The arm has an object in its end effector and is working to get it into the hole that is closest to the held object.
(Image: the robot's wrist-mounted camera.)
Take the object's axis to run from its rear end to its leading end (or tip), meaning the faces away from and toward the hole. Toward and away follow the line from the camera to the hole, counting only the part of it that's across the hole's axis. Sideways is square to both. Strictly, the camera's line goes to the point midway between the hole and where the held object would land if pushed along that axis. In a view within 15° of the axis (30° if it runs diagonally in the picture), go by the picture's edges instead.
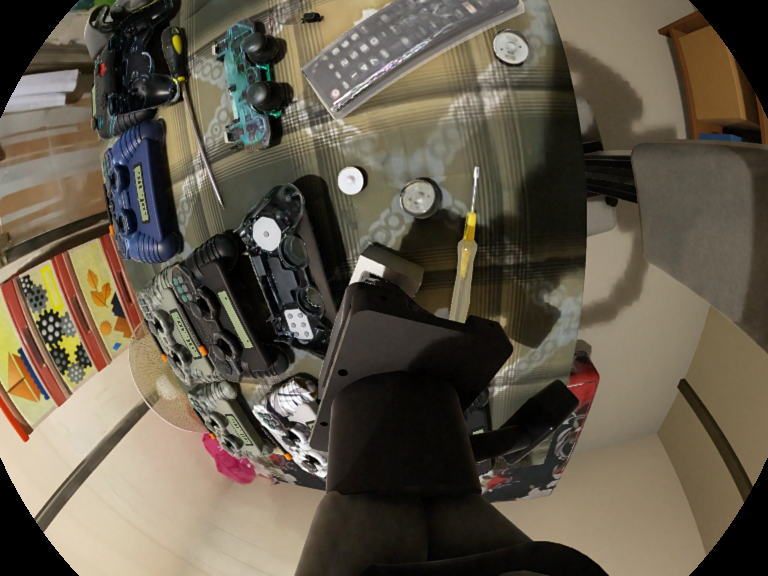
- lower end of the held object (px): (377, 286)
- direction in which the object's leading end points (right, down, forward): [0.20, -0.40, 0.89]
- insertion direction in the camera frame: [0.19, -0.40, 0.90]
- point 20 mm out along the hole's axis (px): (368, 296)

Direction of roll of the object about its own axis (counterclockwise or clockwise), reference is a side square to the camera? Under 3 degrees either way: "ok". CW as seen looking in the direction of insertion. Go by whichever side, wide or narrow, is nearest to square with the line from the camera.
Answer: counterclockwise

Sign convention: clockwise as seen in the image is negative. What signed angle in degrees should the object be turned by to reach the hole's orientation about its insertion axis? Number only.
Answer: -14.5

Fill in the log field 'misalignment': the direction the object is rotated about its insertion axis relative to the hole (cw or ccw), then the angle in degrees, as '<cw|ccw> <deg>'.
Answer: ccw 14.5
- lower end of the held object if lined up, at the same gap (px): (374, 285)
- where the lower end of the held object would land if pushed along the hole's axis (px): (377, 285)
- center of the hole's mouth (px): (374, 284)
